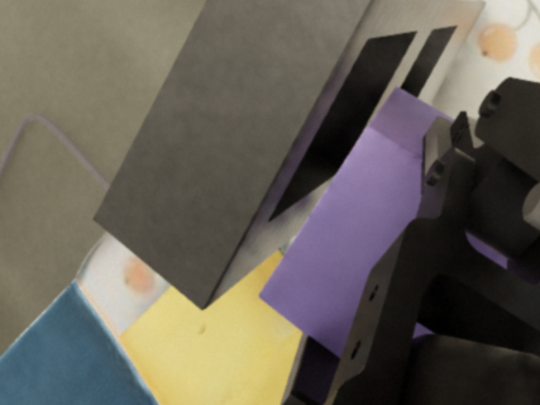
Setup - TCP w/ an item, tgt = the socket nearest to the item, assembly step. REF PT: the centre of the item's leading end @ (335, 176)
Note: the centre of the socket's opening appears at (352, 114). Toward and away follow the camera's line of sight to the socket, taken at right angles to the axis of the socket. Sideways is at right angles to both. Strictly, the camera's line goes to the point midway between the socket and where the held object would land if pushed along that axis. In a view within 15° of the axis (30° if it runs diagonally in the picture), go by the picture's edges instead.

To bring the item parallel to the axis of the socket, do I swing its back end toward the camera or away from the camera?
Toward
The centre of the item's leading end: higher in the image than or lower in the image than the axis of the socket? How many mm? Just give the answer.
16 mm lower
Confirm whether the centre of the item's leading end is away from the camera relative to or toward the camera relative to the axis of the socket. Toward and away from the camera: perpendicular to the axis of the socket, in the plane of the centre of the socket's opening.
Toward
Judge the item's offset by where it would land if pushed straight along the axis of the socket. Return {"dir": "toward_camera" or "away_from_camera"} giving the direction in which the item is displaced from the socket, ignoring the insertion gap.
{"dir": "toward_camera"}
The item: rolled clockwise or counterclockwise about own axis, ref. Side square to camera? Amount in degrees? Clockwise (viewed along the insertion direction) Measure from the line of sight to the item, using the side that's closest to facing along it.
23° counterclockwise
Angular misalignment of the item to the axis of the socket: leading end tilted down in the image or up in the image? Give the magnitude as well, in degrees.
1° up
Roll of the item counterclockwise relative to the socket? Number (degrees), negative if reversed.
0
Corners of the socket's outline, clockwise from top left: (368, 37), (418, 30), (340, 171), (267, 223)
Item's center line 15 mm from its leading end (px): (381, 209)
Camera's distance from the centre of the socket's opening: 18.7 cm
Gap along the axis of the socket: 7 mm
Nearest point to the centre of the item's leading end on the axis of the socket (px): (371, 127)
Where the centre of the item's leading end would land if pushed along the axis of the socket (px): (315, 162)
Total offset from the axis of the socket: 17 mm
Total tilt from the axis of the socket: 9°
